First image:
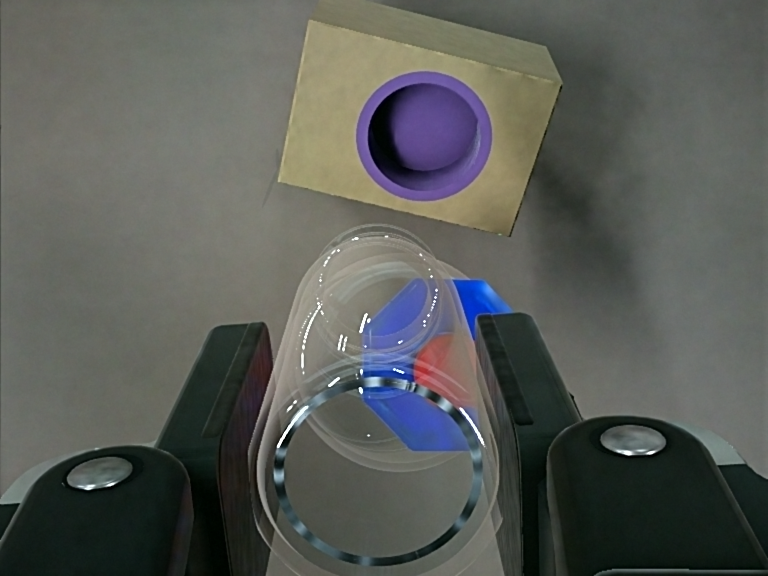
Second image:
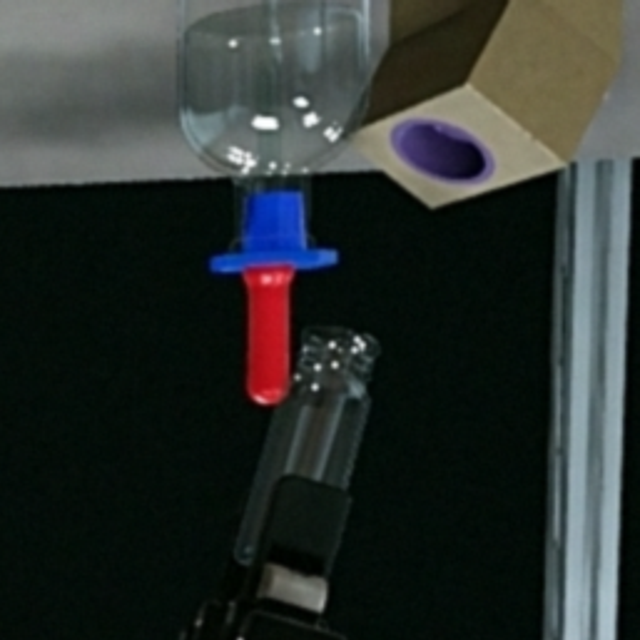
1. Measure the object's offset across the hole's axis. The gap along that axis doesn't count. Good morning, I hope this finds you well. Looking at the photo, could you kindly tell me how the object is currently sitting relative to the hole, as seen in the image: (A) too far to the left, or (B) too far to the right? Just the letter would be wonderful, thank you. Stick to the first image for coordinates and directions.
A
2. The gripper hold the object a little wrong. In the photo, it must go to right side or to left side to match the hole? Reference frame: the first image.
Right side
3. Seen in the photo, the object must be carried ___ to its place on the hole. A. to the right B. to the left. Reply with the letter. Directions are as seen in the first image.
A
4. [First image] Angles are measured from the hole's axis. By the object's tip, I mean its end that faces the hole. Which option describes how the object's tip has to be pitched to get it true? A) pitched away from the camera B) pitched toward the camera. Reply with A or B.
B
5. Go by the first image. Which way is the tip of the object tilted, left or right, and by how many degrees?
Left, 2 degrees
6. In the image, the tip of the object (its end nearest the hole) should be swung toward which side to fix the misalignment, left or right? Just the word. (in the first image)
right
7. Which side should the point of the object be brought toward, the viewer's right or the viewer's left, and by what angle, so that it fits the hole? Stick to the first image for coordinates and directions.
The viewer's right, 2°
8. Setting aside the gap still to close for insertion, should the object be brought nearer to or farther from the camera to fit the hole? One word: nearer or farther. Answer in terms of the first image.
nearer
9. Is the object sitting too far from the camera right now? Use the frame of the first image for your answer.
Yes
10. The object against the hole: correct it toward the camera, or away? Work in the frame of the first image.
toward the camera
